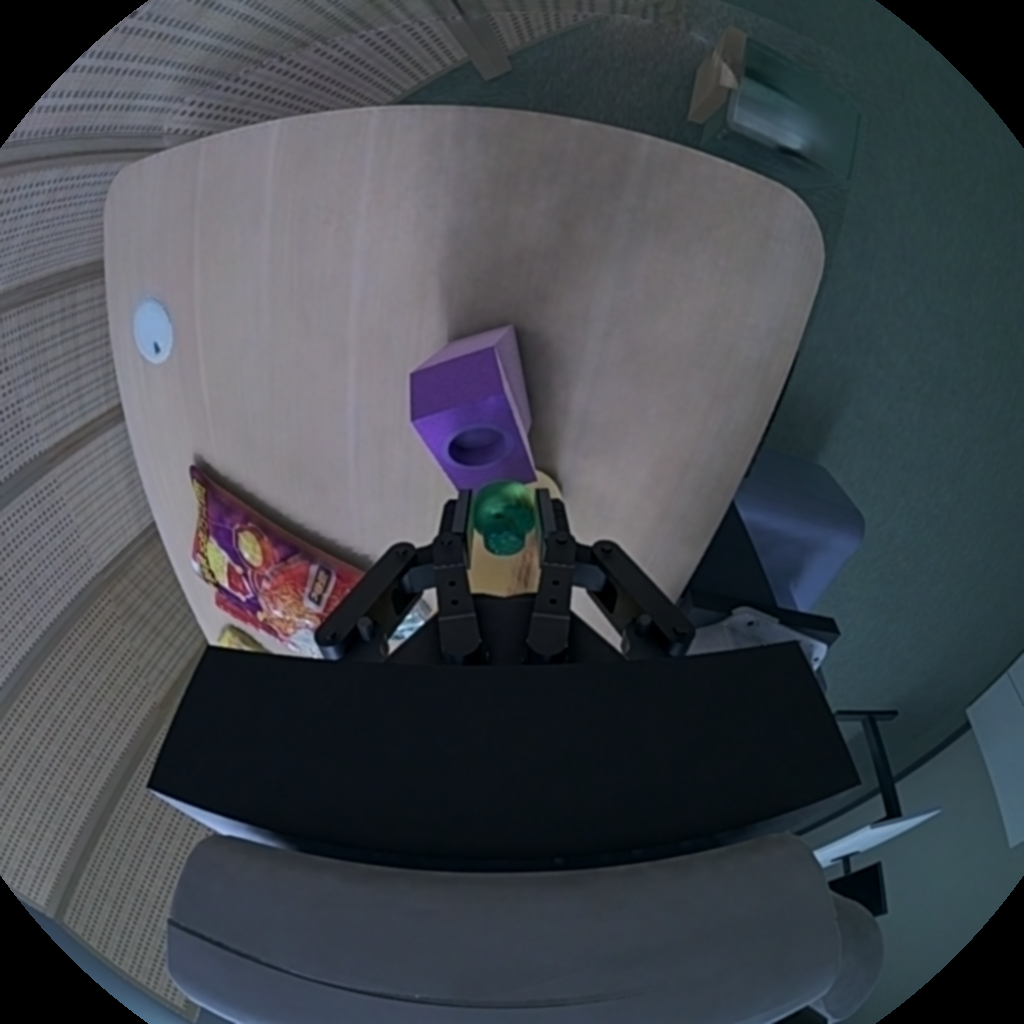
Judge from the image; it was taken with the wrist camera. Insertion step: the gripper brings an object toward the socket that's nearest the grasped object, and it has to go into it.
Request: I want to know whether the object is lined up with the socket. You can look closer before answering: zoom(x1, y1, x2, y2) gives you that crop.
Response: zoom(360, 370, 580, 590)
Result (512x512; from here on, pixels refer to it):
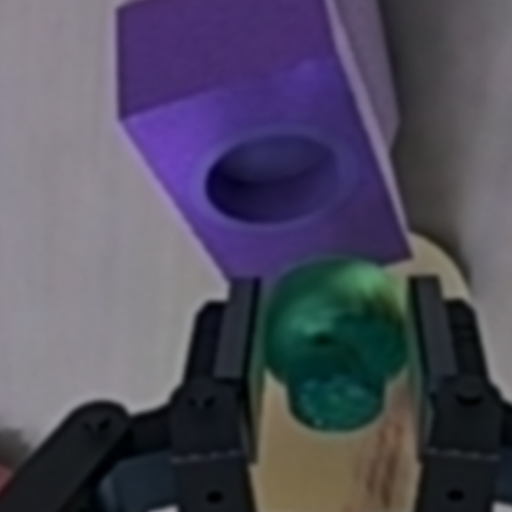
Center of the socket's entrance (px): (274, 181)
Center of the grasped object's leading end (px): (335, 303)
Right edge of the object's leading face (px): (405, 298)
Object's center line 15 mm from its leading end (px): (336, 355)
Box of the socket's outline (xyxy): [204, 134, 343, 224]
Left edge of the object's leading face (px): (265, 309)
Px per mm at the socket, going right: 4.1
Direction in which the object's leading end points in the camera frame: [-0.03, -0.76, 0.65]
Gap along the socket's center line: 37.0 mm
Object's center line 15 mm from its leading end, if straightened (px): (345, 361)
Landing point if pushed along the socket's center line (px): (311, 176)
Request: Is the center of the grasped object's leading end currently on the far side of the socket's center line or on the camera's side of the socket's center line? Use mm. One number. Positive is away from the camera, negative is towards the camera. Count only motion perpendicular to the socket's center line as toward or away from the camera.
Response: +0.6
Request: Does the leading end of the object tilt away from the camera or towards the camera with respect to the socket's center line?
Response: Away
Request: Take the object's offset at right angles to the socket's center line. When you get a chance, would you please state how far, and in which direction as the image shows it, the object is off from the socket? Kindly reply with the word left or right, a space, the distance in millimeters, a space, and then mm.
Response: right 9.1 mm
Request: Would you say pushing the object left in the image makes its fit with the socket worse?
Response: No
